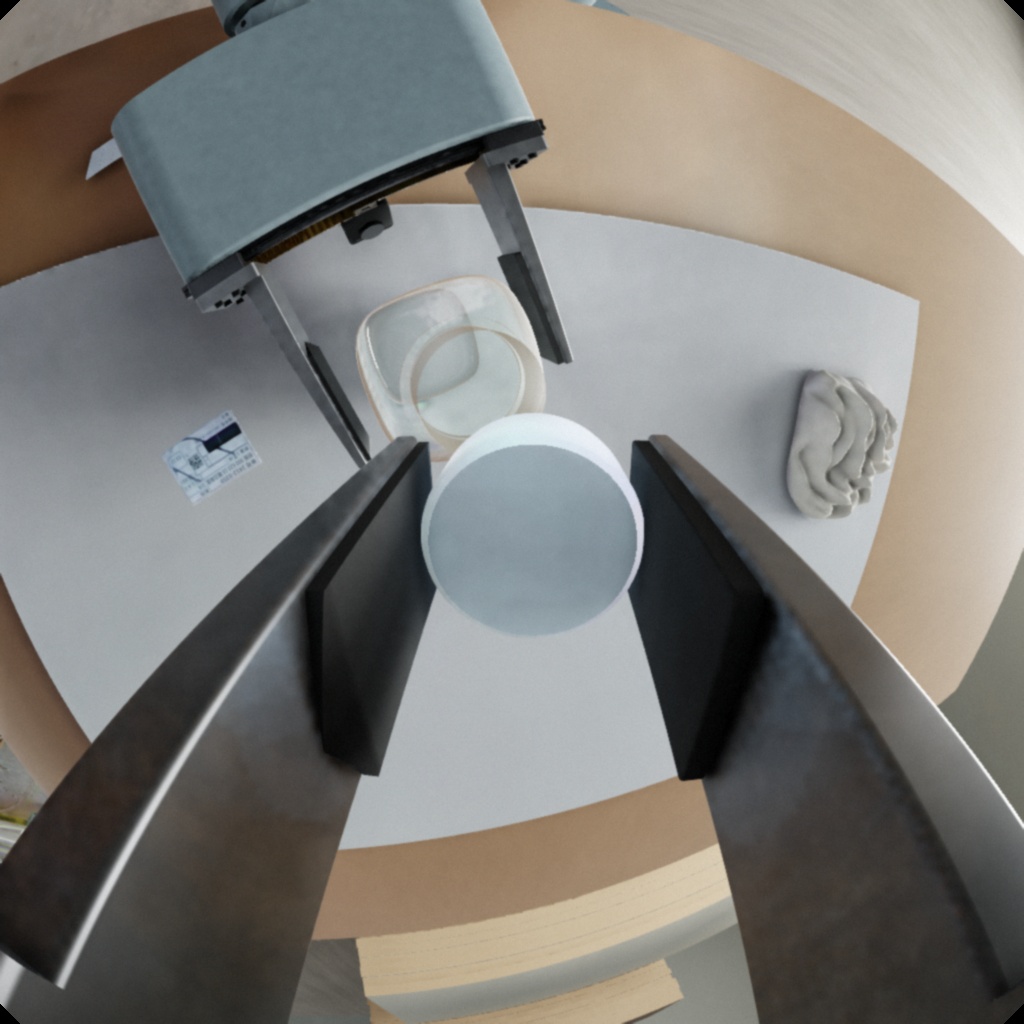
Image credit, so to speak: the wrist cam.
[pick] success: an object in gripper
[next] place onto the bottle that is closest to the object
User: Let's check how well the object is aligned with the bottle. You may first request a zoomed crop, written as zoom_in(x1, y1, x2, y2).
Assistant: zoom_in(330, 250, 750, 670)
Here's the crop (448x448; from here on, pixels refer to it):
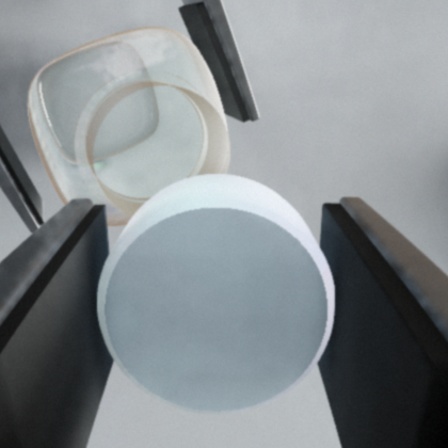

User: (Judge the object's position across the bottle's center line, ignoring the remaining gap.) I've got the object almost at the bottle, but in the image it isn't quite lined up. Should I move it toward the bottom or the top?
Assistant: top

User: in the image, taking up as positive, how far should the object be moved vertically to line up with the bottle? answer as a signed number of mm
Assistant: +16.6 mm

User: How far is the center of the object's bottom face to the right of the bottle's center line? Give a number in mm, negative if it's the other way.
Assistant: 2.8

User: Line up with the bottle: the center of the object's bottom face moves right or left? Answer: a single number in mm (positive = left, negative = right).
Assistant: 2.8

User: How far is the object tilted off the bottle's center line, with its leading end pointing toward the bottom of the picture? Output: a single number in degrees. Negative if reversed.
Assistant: 4

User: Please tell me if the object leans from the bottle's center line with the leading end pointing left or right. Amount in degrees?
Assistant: 18 deg right

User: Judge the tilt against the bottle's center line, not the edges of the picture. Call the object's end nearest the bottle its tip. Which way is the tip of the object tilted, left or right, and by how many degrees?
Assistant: Right, 18 degrees
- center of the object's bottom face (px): [216, 272]
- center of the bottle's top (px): [163, 155]
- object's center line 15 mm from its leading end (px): [216, 304]
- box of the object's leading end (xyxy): [118, 174, 315, 359]
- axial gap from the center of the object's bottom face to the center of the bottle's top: 32.1 mm
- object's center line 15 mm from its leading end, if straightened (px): [244, 307]
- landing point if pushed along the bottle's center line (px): [176, 222]
